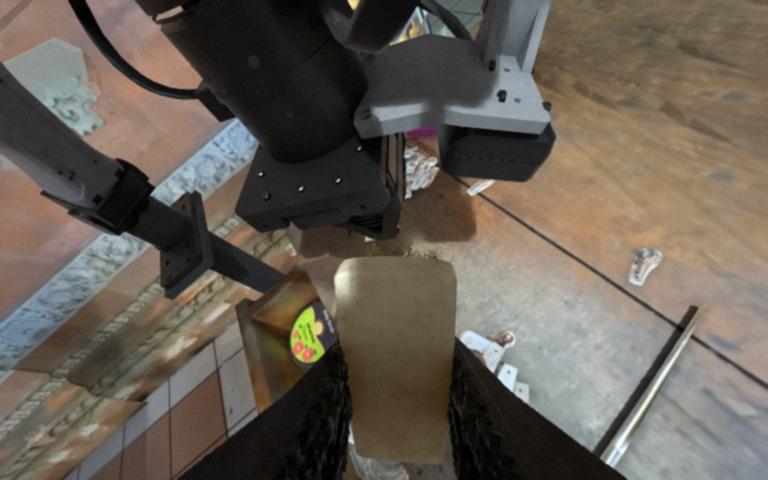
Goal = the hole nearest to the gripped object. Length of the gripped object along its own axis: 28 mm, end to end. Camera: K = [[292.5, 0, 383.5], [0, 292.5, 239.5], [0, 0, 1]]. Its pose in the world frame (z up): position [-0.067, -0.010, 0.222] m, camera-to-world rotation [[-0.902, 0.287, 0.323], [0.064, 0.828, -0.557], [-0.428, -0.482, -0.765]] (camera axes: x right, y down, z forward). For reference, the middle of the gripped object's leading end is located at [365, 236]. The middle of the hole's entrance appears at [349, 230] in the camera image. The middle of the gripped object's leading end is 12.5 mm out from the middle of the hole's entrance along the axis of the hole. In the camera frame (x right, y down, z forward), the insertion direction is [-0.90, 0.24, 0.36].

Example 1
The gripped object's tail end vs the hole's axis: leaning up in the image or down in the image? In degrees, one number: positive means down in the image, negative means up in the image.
0
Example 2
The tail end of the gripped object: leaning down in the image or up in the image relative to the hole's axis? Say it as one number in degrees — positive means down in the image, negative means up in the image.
0
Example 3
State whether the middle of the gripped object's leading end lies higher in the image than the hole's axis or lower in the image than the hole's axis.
lower
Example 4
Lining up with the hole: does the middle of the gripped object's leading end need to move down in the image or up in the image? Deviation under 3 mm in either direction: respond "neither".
up
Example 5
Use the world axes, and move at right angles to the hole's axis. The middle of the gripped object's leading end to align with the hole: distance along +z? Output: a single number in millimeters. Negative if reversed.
3.8
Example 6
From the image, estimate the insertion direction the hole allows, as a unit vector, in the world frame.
[1.00, -0.06, 0.00]
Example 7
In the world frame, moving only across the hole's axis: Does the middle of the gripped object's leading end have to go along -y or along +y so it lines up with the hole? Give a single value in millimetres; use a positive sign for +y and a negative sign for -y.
-7.7
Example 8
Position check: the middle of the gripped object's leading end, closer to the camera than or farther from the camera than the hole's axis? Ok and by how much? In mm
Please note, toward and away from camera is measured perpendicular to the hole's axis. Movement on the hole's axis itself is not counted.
closer, 1.8 mm
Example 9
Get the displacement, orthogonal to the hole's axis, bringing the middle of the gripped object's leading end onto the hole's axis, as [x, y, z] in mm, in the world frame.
[-0.4, -7.7, 3.8]
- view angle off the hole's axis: 63 deg
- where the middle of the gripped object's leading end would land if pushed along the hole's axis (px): [351, 240]
